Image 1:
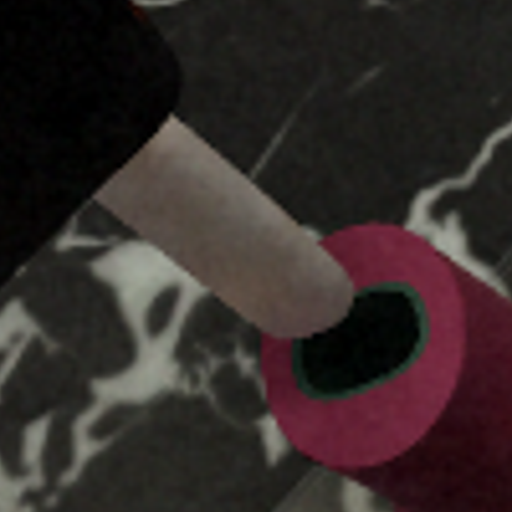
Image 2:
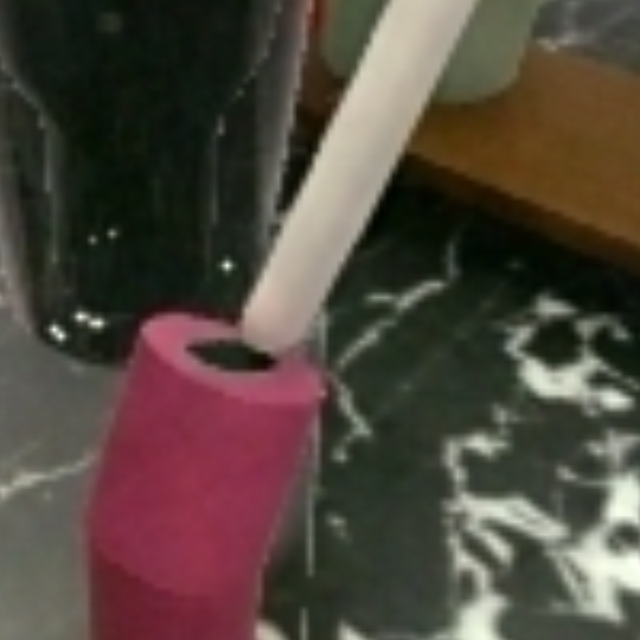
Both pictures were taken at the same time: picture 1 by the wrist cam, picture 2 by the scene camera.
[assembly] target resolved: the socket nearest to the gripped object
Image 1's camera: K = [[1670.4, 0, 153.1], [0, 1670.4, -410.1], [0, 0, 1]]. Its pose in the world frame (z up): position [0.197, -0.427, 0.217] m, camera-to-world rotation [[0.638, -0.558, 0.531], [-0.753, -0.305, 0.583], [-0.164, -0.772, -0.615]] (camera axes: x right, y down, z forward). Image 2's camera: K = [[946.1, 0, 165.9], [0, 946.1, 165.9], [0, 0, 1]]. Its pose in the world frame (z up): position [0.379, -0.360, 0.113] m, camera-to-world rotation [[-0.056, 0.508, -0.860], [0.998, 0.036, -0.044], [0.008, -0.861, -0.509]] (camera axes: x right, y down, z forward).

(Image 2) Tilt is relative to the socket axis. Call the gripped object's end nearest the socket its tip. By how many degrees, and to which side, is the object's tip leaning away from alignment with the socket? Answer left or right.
7 degrees, left

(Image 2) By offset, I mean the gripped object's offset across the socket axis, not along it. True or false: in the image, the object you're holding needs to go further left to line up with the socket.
True

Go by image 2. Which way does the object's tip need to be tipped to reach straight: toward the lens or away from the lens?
Toward the lens, by 5°.

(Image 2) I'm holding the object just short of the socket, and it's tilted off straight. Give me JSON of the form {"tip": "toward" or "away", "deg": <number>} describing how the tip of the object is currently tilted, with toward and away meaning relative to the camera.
{"tip": "away", "deg": 5}
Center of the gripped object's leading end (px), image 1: [326, 319]
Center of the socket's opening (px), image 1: [358, 341]
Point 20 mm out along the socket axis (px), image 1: [271, 287]
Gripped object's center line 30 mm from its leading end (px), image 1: [186, 201]
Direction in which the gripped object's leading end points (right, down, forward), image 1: [0.58, 0.66, 0.47]
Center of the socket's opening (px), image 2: [233, 355]
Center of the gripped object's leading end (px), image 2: [262, 349]
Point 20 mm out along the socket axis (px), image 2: [274, 231]
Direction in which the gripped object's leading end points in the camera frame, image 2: [-0.38, 0.89, 0.25]
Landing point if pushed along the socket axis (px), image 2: [258, 363]
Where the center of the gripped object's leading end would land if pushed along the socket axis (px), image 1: [335, 325]

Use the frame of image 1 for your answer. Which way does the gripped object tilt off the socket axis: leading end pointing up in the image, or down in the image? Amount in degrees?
Down, 6°

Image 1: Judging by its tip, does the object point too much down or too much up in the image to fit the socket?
down
